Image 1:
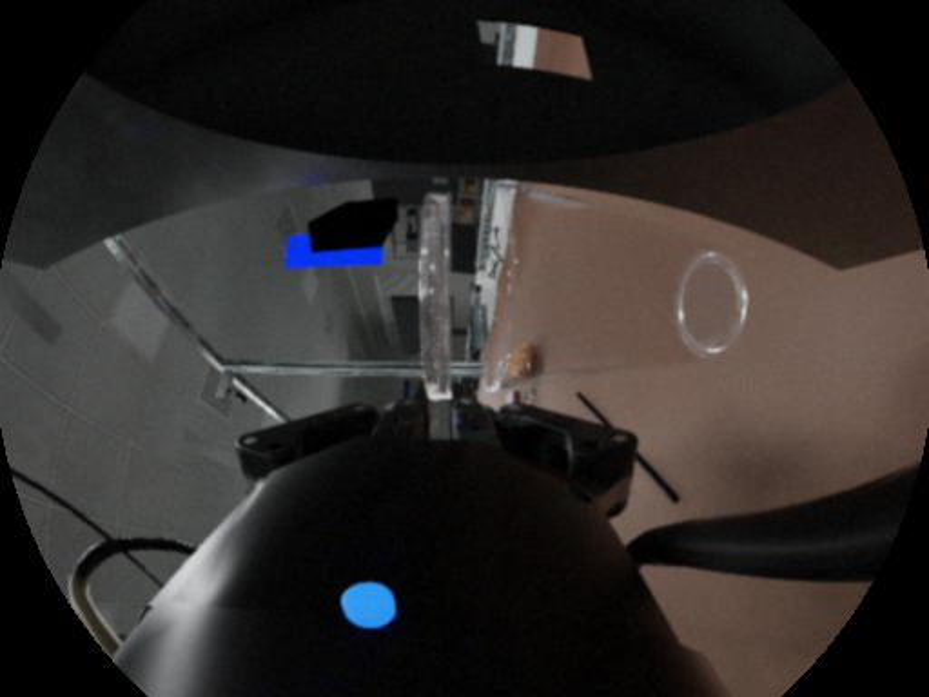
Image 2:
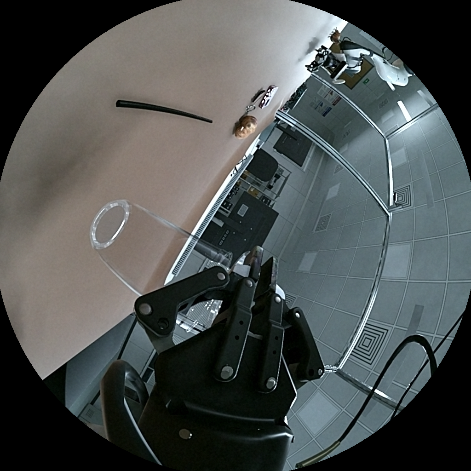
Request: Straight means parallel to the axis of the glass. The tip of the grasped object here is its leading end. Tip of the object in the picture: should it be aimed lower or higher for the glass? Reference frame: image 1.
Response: lower
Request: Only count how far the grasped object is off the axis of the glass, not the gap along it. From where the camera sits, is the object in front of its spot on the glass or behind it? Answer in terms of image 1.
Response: behind
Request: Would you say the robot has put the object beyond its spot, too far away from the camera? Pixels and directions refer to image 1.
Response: Yes
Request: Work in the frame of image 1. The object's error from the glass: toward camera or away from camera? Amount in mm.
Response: Away from camera, 9.0 mm.
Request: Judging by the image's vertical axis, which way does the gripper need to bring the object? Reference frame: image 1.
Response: Up
